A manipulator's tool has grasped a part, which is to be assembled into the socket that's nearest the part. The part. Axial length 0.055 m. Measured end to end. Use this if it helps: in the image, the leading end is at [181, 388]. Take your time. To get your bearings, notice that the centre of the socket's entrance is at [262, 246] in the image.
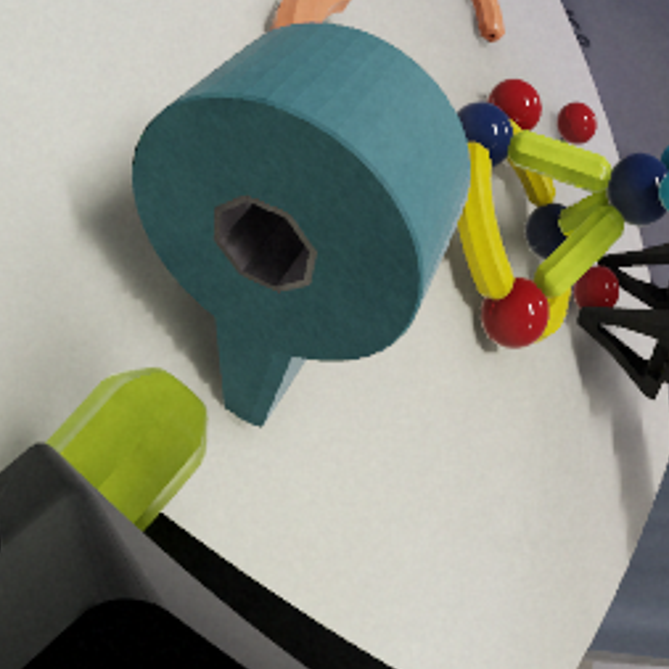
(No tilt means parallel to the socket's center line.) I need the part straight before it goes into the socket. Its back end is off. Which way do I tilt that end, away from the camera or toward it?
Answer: Toward the camera.
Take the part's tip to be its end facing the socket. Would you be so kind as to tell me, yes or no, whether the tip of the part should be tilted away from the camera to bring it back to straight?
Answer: Yes
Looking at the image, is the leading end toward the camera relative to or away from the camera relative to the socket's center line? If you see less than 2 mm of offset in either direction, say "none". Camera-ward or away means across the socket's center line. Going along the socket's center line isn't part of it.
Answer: Toward
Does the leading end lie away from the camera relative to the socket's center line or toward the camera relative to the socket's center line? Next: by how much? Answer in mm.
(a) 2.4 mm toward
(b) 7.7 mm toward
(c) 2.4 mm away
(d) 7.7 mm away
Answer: b
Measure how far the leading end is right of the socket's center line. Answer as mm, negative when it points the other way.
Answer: +4.3
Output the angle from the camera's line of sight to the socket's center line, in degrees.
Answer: 50.6°
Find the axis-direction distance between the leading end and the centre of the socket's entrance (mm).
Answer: 37.9 mm
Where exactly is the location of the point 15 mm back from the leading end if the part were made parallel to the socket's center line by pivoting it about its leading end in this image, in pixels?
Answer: [120, 463]
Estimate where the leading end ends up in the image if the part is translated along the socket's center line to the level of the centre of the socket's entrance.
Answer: [296, 239]
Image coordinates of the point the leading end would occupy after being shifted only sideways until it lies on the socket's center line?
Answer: [147, 386]
